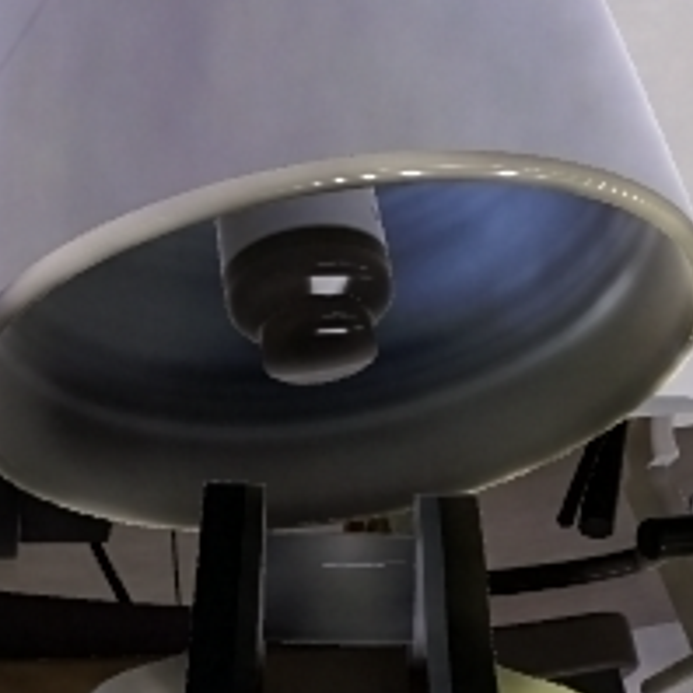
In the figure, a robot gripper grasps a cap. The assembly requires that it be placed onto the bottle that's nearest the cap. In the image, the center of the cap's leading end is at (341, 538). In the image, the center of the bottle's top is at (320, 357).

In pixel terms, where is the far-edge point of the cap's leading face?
(346, 543)
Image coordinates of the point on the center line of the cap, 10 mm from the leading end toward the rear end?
(339, 615)
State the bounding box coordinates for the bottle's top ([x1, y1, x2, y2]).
[263, 328, 377, 383]
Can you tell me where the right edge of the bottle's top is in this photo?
(378, 347)
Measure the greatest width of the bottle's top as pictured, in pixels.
116 px
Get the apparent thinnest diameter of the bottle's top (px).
52 px
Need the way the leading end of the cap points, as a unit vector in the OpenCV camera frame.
[0.02, -0.90, 0.43]
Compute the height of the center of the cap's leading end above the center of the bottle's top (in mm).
26 mm
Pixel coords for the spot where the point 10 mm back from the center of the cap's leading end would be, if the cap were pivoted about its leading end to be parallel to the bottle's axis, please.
(354, 612)
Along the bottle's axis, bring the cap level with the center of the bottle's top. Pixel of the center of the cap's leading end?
(309, 357)
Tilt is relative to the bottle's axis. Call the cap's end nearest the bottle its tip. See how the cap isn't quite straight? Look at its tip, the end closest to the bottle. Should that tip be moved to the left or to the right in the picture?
Left
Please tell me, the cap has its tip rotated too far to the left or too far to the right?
Too far to the right.
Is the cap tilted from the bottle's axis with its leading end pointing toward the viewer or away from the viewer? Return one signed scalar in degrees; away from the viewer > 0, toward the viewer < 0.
-14
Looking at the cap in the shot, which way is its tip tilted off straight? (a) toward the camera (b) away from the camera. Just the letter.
a
